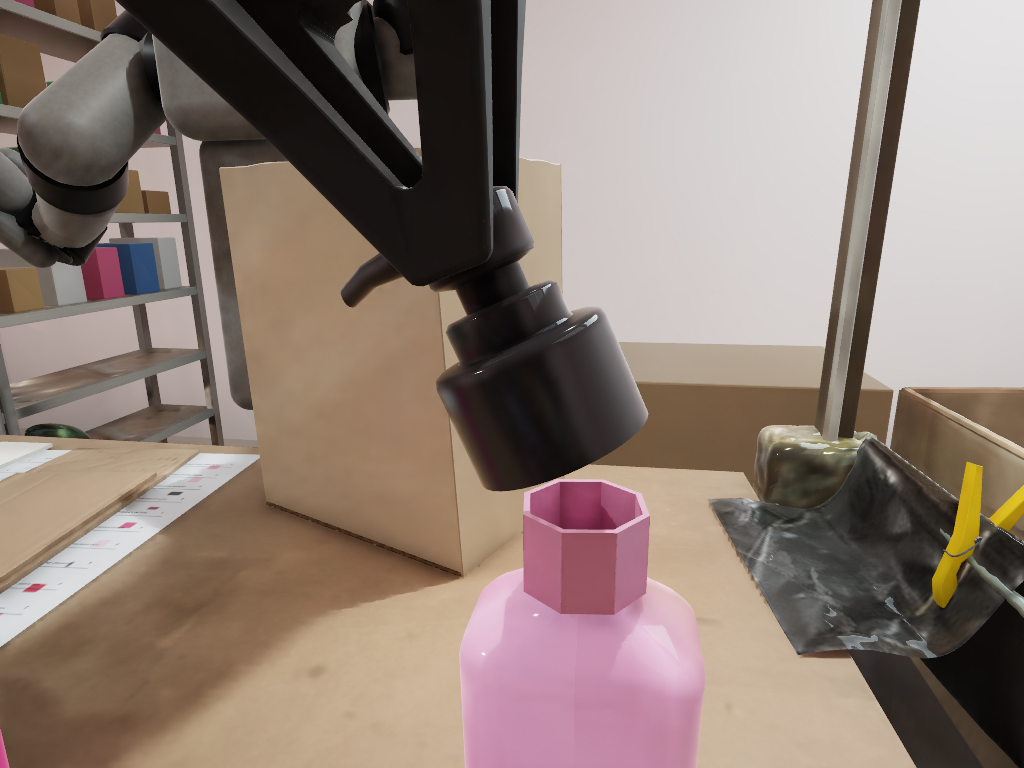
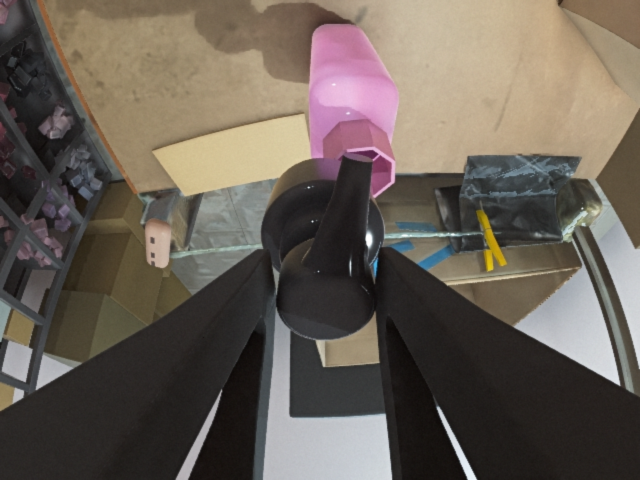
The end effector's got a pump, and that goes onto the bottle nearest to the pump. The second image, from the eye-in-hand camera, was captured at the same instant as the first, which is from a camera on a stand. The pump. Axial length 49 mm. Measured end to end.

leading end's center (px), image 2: [321, 207]
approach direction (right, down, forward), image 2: [-0.02, -0.82, 0.57]
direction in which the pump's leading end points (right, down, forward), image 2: [-0.02, -0.51, 0.86]
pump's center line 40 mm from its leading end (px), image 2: [325, 282]
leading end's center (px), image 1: [562, 444]
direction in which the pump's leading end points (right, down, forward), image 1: [0.41, 0.90, 0.15]
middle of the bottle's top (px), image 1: [584, 503]
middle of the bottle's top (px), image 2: [360, 175]
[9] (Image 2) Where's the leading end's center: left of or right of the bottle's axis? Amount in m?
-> left, 0.0154 m
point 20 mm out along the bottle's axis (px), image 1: [586, 419]
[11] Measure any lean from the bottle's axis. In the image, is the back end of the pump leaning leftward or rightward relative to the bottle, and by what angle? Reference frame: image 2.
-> Rightward, 3.0°
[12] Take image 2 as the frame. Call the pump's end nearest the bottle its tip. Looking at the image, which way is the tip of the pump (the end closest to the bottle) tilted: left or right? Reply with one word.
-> left
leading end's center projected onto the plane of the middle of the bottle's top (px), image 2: [320, 169]
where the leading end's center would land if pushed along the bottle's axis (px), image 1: [561, 536]
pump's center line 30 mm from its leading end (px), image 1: [499, 304]
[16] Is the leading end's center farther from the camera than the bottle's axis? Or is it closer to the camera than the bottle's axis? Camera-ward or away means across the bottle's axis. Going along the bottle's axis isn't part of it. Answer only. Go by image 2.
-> closer
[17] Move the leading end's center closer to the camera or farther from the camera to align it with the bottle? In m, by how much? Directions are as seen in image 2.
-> farther, 0.0053 m
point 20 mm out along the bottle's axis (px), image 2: [366, 214]
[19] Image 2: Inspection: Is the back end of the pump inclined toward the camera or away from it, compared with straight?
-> The back end is inclined 23.9° toward the camera.
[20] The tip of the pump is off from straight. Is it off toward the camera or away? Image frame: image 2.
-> away
